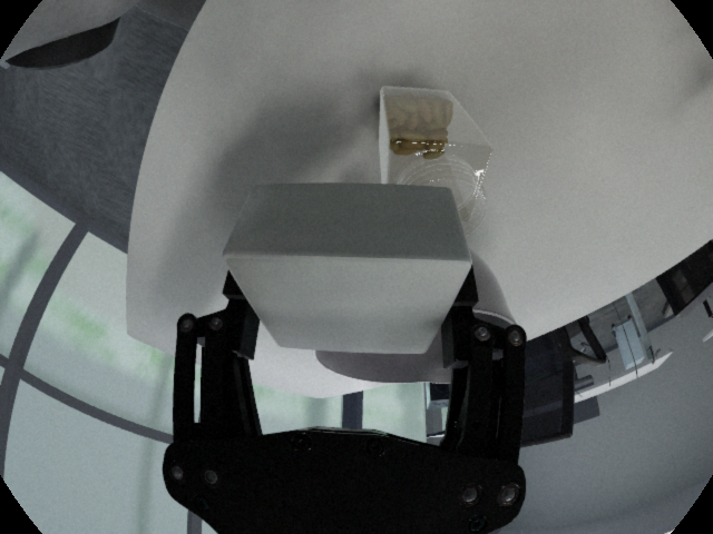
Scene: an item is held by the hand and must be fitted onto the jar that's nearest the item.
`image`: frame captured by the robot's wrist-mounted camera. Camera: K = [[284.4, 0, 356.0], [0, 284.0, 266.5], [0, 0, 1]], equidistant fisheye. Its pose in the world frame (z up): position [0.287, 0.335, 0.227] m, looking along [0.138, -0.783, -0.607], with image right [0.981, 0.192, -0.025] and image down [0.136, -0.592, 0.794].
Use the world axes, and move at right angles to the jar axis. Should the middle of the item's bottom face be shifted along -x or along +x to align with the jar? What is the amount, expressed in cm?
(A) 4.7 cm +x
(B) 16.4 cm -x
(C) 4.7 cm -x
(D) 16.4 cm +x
A
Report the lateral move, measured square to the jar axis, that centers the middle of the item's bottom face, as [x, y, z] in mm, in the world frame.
[46.9, -9.5, 0.0]
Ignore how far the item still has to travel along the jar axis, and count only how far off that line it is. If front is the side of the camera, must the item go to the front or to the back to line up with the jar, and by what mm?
To the back, 28 mm.
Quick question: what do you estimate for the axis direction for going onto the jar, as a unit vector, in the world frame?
[0.00, 0.00, -1.00]
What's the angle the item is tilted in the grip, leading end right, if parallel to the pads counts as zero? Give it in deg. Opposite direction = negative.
0.5
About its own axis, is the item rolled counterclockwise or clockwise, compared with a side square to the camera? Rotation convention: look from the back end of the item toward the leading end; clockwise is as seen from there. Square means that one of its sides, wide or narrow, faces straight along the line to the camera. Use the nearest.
Counterclockwise
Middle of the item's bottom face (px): [352, 251]
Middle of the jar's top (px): [444, 214]
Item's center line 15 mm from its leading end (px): [349, 288]
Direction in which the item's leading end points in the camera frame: [0.05, -0.80, 0.60]
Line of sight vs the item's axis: 49.8 deg
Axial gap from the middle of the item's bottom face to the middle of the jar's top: 4.1 cm
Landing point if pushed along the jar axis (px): [355, 180]
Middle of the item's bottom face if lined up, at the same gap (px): [461, 283]
